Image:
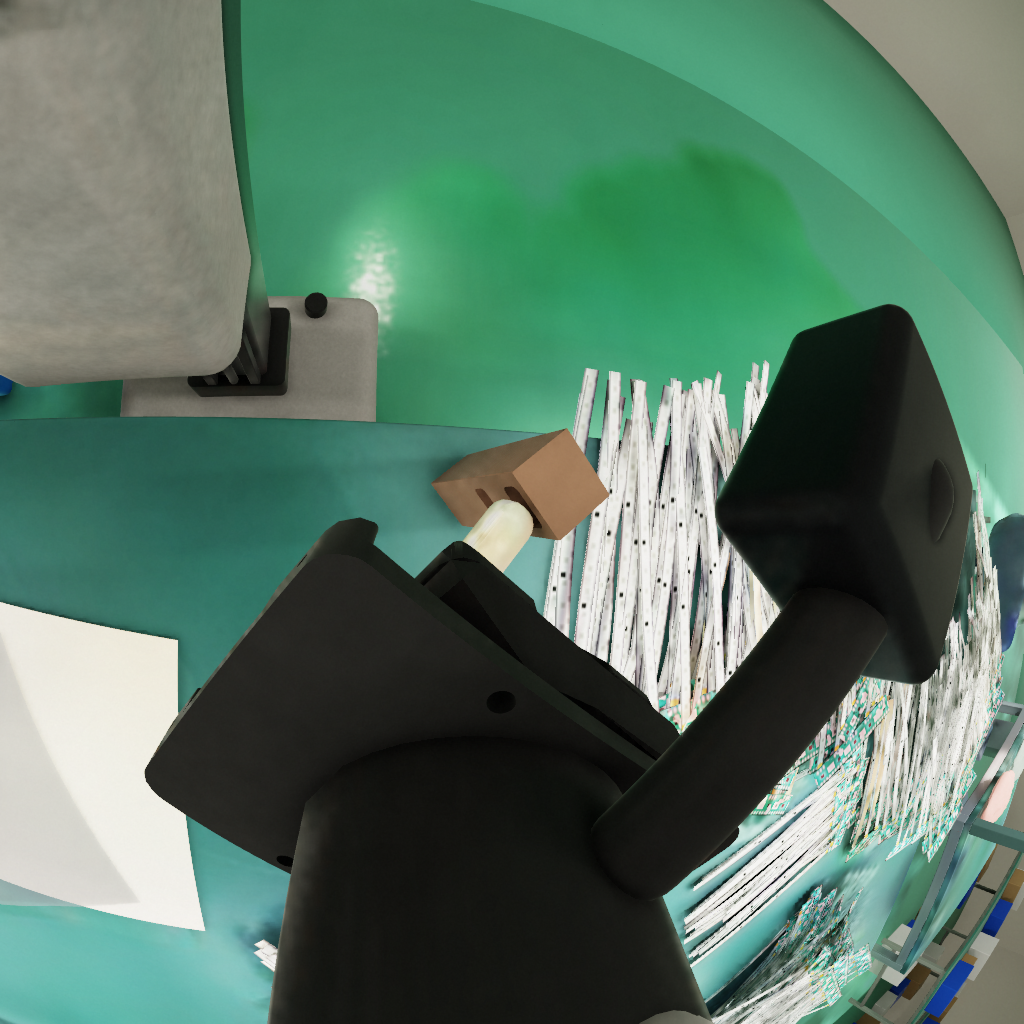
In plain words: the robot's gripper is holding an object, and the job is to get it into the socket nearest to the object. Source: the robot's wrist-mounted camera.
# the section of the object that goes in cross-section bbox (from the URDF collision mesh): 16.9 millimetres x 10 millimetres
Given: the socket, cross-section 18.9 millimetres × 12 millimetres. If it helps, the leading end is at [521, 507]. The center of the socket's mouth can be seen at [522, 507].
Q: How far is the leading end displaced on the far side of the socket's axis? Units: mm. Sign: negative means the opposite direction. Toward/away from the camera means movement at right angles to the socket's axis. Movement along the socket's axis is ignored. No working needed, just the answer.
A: -4.9
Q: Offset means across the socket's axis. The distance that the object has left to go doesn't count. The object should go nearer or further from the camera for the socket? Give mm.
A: Further, 4.9 mm.
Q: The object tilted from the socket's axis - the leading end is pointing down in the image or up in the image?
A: Up
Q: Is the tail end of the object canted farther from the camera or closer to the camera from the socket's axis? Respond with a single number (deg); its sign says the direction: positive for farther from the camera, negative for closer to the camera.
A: 3
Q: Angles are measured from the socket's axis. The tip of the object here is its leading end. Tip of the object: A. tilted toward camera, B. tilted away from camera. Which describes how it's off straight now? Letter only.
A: A
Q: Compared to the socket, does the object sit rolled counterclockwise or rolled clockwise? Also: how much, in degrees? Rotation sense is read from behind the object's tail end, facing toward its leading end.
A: 15 degrees clockwise
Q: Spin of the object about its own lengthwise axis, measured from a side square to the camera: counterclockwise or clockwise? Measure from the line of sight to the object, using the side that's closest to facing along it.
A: Clockwise
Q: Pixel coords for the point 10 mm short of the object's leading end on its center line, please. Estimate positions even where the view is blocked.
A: [504, 529]
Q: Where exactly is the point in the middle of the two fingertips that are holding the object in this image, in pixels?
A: [452, 590]
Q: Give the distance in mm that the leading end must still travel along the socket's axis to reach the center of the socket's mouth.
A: 2.0 mm
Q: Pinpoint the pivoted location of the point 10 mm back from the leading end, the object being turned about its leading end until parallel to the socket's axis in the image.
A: [500, 525]
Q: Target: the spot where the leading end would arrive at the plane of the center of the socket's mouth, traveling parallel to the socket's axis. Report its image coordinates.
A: [525, 504]
